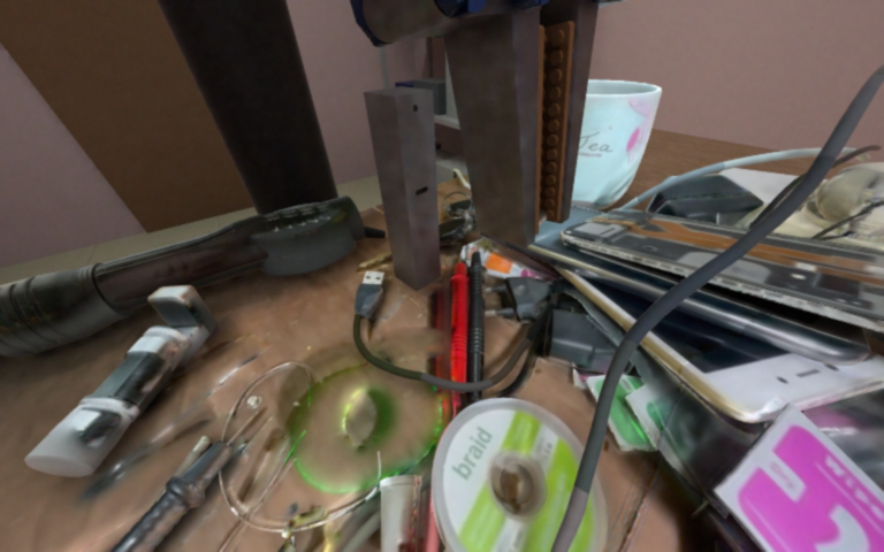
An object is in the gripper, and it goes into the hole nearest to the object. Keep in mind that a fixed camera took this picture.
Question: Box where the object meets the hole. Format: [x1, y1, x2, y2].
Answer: [390, 120, 510, 240]
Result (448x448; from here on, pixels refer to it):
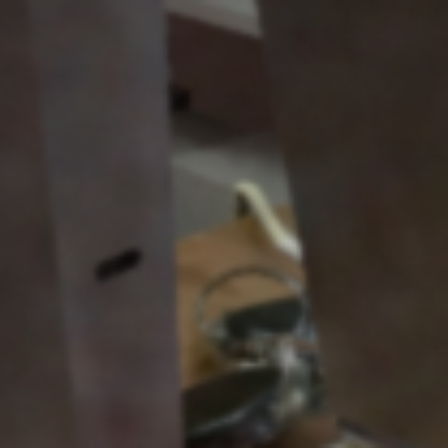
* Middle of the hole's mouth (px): [118, 264]

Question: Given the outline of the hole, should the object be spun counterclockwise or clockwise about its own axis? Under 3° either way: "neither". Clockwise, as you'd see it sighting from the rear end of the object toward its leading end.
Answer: Clockwise

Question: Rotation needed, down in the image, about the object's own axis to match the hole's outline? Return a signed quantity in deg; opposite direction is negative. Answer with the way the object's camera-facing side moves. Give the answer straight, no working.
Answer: -9
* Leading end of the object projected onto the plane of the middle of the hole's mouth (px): [106, 253]
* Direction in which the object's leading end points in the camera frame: [-0.67, -0.25, 0.70]

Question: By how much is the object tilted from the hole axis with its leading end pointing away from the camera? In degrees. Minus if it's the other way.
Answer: 8

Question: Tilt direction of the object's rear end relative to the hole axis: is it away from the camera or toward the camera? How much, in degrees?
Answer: Toward, 8°

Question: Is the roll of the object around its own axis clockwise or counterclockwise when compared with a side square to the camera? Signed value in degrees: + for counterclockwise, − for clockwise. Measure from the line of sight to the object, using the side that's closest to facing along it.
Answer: 33

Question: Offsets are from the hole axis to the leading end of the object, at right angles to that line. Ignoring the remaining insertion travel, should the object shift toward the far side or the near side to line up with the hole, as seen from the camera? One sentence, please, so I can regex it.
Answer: It should shift toward the far side.

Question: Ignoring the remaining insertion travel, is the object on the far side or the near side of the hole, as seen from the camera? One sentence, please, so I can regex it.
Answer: It is on the near side.
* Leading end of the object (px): [307, 332]
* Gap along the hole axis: 33.6 mm
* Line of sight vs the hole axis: 45°

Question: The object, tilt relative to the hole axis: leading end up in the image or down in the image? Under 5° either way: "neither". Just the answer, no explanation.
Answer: Down

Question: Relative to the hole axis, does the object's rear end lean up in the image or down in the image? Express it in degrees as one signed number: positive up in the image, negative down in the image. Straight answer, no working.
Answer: 11
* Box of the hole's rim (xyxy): [95, 249, 141, 280]
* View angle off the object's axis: 48°
